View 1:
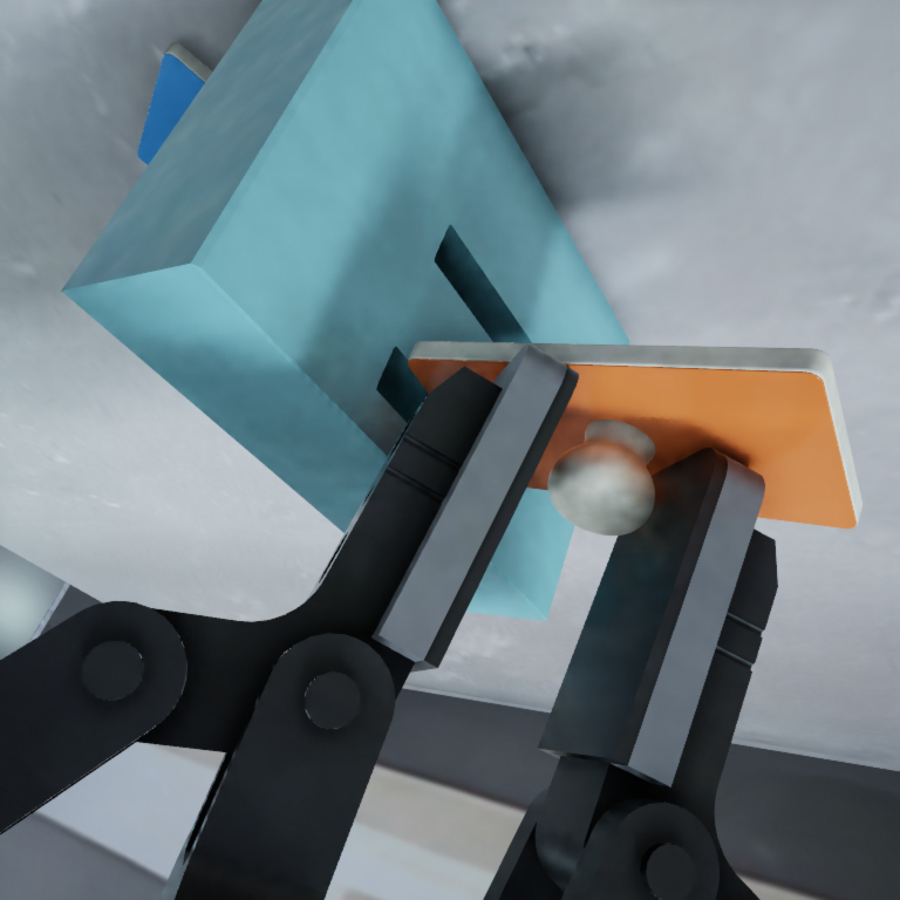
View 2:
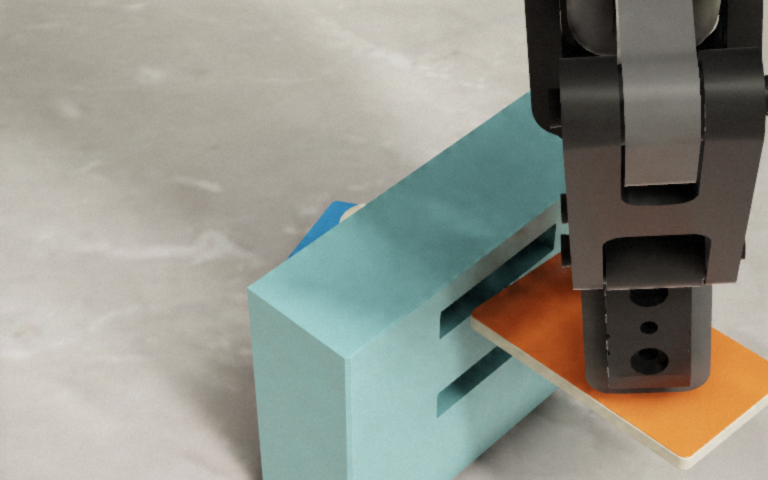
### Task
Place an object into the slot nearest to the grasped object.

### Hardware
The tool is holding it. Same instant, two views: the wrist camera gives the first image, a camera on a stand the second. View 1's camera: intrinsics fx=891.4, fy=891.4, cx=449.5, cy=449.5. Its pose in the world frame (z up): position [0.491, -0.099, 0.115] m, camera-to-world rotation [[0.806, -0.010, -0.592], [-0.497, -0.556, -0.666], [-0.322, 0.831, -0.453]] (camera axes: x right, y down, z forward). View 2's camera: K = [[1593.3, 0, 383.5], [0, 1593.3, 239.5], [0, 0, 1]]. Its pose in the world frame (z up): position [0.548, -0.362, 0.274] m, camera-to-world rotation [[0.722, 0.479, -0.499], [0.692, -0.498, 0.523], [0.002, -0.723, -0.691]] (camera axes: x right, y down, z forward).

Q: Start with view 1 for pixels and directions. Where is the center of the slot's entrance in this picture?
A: [448, 437]

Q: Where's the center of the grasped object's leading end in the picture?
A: [455, 417]

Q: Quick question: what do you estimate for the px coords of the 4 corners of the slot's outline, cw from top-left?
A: [395, 344], [508, 478], [494, 518], [375, 388]

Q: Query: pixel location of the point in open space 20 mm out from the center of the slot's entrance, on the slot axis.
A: [566, 435]

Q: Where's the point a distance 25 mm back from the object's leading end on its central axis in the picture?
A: [612, 429]

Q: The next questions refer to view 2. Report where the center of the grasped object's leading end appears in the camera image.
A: [521, 283]

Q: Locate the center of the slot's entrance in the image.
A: [499, 280]

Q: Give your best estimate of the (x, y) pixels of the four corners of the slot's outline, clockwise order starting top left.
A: [440, 312], [556, 222], [553, 249], [439, 339]

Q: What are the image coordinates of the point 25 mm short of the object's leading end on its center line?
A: [618, 345]

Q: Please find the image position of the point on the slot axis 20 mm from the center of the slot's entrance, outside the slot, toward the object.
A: [578, 331]

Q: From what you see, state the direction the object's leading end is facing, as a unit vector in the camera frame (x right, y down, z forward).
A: [-0.68, -0.45, 0.58]

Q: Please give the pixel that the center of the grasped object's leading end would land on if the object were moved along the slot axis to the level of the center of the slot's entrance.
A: [509, 275]

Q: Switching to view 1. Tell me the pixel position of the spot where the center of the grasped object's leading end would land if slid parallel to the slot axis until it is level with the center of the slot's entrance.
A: [439, 417]

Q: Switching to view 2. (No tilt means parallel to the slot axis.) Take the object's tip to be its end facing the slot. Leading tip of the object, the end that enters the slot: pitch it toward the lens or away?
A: Toward the lens

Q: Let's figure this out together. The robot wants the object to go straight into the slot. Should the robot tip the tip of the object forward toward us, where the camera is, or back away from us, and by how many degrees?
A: Forward toward us, 6 degrees.

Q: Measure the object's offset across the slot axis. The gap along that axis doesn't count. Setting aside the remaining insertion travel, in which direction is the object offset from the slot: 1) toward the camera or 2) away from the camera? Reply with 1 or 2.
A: 2

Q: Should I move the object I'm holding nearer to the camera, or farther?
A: I should move it nearer.

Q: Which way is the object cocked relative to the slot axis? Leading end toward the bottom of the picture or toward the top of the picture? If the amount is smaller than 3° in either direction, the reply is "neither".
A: neither

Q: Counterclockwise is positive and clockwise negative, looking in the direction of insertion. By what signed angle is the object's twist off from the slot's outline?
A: -2°

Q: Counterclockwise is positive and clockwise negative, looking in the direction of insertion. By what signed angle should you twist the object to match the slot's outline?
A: +2°

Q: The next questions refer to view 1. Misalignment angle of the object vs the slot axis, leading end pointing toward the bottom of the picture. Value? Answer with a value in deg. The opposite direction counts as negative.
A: -6

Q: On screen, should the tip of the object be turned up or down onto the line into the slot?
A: down
